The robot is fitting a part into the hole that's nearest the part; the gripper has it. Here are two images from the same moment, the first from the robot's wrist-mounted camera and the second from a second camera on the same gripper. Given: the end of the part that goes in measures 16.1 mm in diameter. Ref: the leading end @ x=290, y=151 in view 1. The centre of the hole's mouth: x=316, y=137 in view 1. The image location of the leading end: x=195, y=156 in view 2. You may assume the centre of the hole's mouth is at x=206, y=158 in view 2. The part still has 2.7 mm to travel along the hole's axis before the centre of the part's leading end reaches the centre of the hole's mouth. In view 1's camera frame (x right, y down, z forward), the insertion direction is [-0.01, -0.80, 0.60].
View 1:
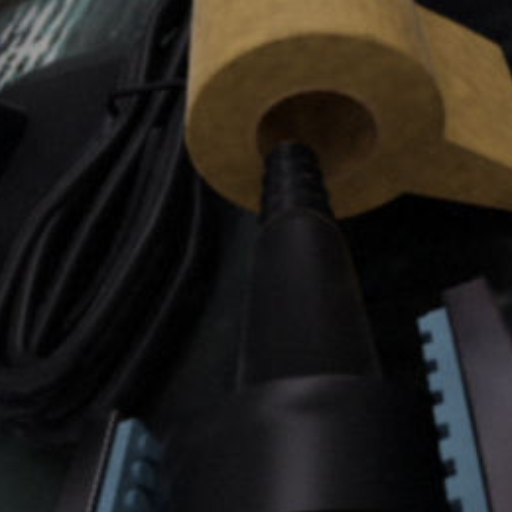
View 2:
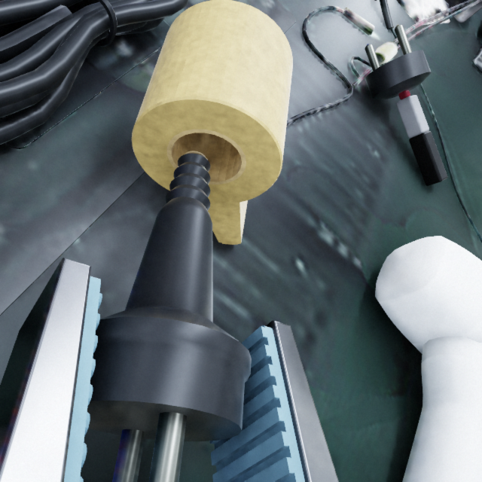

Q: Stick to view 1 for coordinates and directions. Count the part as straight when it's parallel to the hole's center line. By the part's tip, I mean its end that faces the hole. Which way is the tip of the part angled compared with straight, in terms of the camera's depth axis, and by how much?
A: Away from the camera, 4°
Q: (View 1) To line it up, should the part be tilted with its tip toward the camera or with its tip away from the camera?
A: Tilt it 4° with its tip toward the camera.
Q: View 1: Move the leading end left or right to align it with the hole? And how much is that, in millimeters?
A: right, 4 mm
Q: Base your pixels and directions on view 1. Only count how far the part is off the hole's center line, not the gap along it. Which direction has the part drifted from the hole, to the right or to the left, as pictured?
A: It has drifted to the left.
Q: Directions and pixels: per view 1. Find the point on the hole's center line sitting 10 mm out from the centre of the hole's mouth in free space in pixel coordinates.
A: x=321, y=184
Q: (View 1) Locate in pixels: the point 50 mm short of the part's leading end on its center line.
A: x=313, y=446
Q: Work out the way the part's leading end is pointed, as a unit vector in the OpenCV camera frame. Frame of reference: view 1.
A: [-0.01, -0.76, 0.65]
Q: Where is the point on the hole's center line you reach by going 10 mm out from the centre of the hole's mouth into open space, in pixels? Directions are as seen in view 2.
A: x=199, y=188
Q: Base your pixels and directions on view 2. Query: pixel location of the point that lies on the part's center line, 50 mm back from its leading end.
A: x=164, y=343
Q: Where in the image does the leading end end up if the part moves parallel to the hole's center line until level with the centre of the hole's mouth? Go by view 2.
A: x=197, y=148
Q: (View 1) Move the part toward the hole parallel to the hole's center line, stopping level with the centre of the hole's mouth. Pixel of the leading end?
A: x=289, y=138
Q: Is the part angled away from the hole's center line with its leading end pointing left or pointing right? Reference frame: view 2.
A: left
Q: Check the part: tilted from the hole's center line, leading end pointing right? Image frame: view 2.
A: no
